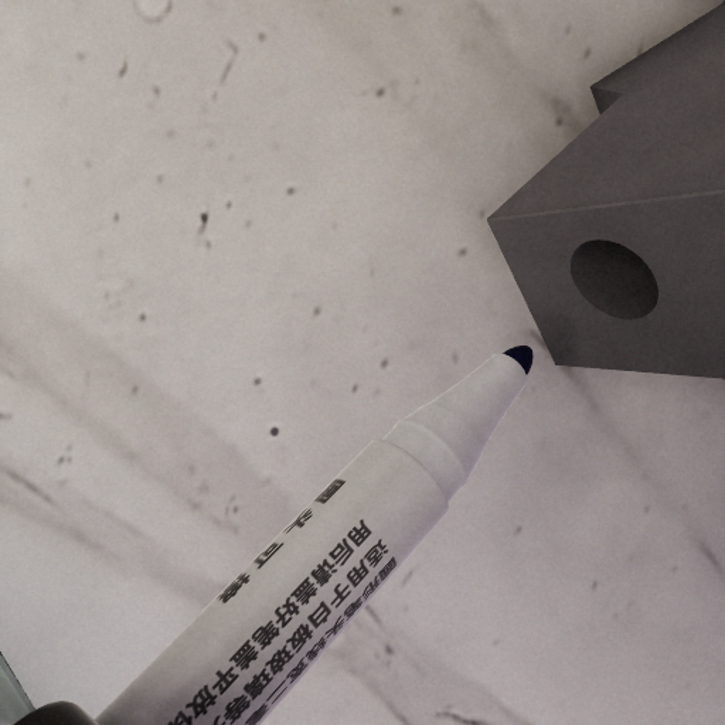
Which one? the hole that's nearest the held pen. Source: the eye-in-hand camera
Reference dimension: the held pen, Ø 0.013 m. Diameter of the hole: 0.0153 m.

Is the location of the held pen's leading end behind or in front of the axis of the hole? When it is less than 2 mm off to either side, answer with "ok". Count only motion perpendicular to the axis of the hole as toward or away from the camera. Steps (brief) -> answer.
Leading end at [530, 347], hole at [612, 280]
Gap along the axis ≈ 23.6 mm
Pushed straight in, it lands at [616, 254]
Its miss has a component of 22.7 px toward the viewer
Scale that way ≈ 4.54 px/mm
Offset = 22.7 / 4.54 = 5.0 mm
Answer: In front
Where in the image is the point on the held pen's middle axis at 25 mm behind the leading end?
[418, 467]
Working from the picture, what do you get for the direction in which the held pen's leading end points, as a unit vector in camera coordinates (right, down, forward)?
[0.66, -0.62, 0.42]
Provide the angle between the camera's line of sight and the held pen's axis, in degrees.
55
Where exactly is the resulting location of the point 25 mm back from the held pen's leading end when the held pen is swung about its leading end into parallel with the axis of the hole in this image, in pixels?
[419, 467]
